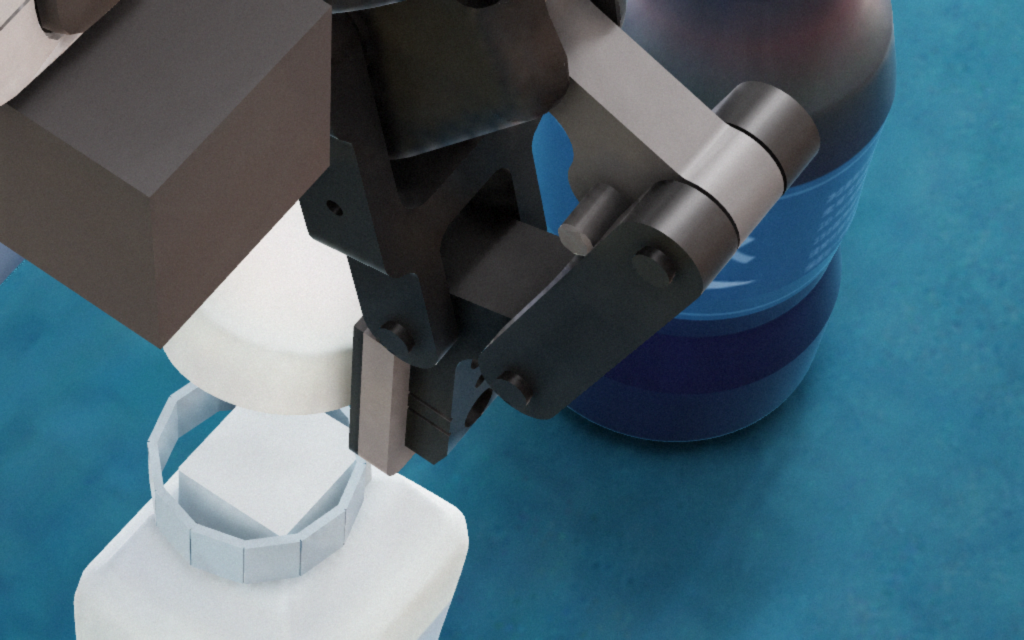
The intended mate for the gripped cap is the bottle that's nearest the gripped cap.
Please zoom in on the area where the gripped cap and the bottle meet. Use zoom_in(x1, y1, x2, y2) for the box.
zoom_in(0, 120, 520, 640)
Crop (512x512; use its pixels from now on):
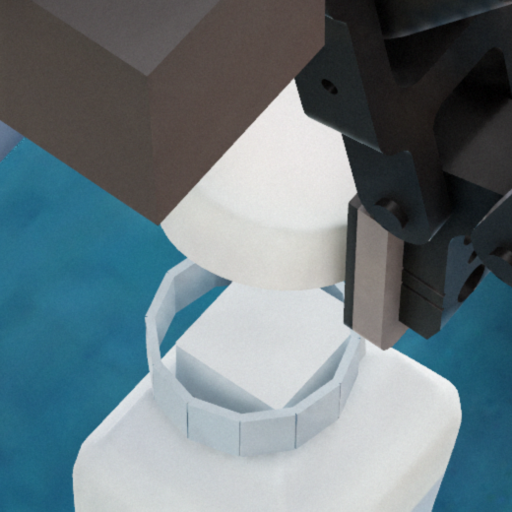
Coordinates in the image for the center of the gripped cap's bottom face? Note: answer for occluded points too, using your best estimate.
(280, 195)
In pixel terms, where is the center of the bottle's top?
(254, 327)
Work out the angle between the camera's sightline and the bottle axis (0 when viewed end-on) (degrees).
30°
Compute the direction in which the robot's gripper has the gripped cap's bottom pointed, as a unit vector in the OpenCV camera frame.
[-0.18, 0.63, 0.76]
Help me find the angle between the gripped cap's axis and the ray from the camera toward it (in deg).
40°
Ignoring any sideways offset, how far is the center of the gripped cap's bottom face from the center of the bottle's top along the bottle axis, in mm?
30 mm
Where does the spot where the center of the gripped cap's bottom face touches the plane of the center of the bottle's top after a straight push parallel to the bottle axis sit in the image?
(278, 301)
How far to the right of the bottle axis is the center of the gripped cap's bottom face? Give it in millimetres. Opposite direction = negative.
3
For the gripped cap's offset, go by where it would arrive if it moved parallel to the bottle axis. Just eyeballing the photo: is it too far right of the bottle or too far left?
It's too far right.
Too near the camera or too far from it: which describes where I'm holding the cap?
Too far from it.
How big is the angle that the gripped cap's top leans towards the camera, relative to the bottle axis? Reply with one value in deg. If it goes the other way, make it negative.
-7
